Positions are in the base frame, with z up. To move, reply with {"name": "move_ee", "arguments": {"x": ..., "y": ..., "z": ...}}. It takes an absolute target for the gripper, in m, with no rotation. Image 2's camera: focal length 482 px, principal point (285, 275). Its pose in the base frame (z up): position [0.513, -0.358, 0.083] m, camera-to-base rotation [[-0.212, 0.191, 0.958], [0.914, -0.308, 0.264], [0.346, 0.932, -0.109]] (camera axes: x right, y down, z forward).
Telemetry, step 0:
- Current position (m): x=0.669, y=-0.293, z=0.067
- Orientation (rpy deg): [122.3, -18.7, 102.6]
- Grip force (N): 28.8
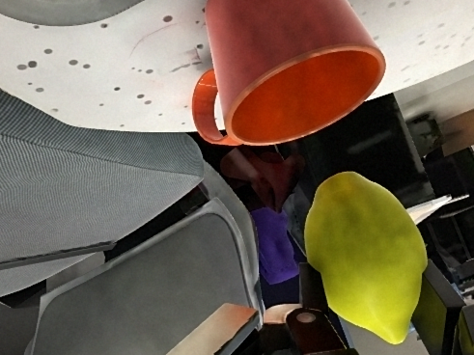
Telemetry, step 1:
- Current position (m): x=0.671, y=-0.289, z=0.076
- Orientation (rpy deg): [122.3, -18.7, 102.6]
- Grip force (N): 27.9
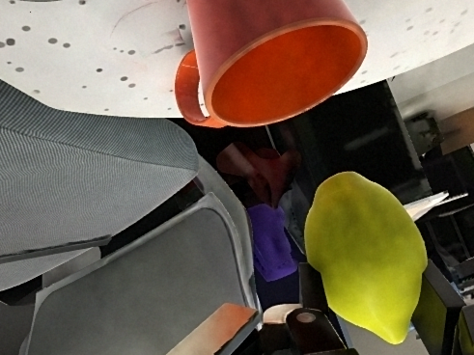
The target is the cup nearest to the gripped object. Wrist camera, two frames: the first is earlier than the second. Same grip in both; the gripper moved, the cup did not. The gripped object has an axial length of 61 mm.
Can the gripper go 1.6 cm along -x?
{"name": "move_ee", "arguments": {"x": 0.655, "y": -0.289, "z": 0.076}}
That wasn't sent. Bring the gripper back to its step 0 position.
{"name": "move_ee", "arguments": {"x": 0.669, "y": -0.293, "z": 0.067}}
